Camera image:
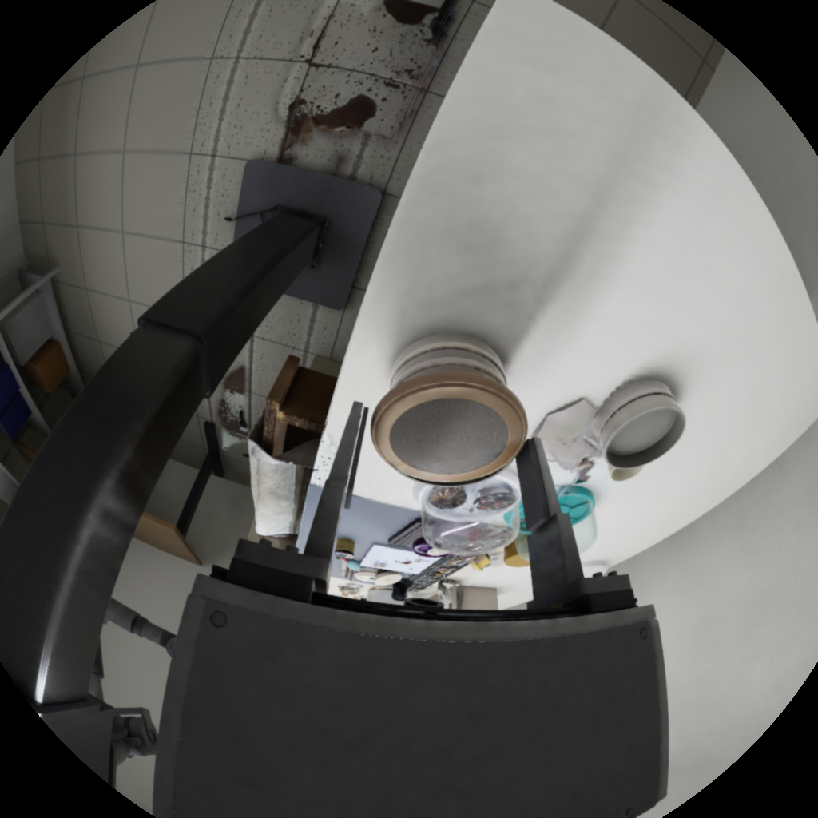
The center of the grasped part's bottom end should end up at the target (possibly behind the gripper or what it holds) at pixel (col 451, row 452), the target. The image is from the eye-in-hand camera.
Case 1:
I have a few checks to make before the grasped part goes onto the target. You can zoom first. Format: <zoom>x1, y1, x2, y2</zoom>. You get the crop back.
<zoom>340, 280, 600, 540</zoom>
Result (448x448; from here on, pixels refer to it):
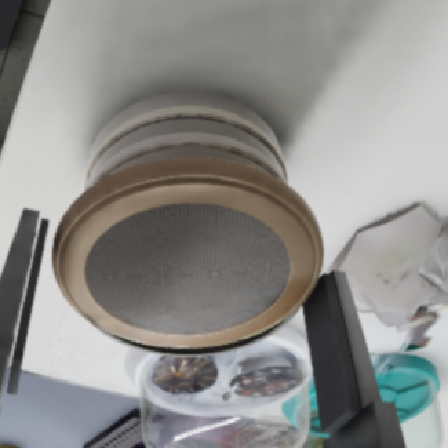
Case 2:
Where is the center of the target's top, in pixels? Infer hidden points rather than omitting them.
[191, 296]
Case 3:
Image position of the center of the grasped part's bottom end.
[187, 262]
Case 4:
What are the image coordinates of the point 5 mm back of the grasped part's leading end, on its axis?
[188, 277]
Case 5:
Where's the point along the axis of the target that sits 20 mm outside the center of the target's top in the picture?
[192, 356]
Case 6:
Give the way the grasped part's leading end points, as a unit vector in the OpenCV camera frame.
[0.05, -0.71, 0.70]
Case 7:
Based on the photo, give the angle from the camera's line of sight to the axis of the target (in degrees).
53°
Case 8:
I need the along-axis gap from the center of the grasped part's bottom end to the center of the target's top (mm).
1 mm
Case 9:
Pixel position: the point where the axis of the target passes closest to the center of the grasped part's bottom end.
[191, 298]
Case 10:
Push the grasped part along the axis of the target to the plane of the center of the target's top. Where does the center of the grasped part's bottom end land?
[187, 259]
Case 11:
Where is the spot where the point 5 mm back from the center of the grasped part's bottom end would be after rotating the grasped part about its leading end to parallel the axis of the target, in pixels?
[188, 277]
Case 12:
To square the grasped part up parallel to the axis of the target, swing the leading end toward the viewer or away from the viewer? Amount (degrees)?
0°
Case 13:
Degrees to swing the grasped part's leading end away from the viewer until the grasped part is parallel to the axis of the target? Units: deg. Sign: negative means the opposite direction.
0
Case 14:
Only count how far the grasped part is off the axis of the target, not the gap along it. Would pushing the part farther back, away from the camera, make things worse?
No
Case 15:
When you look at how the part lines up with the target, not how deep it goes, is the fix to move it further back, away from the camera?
Yes
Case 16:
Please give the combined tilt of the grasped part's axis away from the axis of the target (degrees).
0°
